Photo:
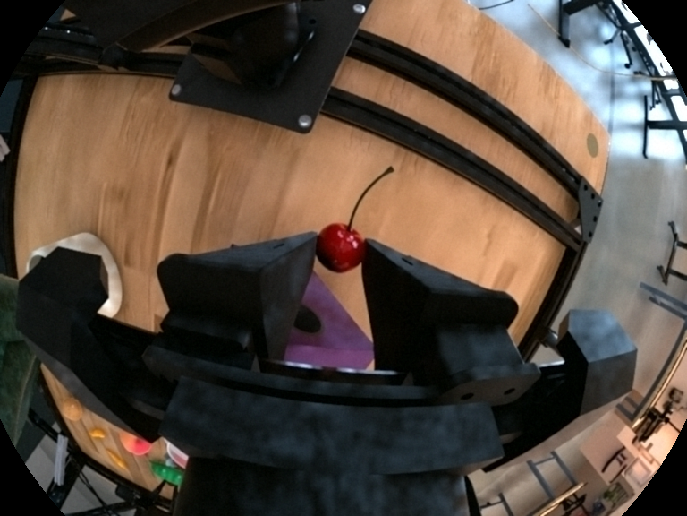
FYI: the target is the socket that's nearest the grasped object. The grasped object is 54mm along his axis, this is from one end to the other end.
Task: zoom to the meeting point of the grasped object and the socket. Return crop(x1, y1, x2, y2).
crop(170, 120, 460, 410)
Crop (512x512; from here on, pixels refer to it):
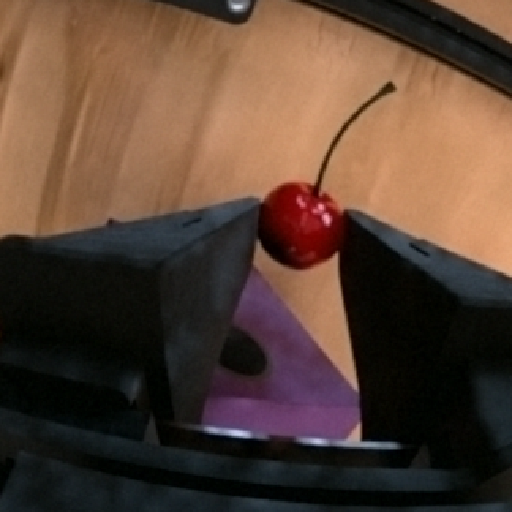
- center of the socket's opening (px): (231, 346)
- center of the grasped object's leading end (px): (282, 257)
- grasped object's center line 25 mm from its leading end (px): (327, 178)
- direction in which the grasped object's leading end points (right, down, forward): [-0.47, 0.81, 0.35]
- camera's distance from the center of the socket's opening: 13.8 cm
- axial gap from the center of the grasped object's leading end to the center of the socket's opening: 31.7 mm
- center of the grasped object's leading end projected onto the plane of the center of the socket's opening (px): (229, 349)

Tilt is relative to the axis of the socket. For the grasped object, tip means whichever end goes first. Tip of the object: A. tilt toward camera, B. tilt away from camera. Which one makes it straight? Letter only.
A

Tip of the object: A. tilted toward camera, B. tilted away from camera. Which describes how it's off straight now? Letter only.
B

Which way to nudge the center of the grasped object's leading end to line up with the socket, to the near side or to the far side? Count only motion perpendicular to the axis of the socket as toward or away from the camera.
far side

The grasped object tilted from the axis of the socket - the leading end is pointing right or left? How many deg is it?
right, 1 degree
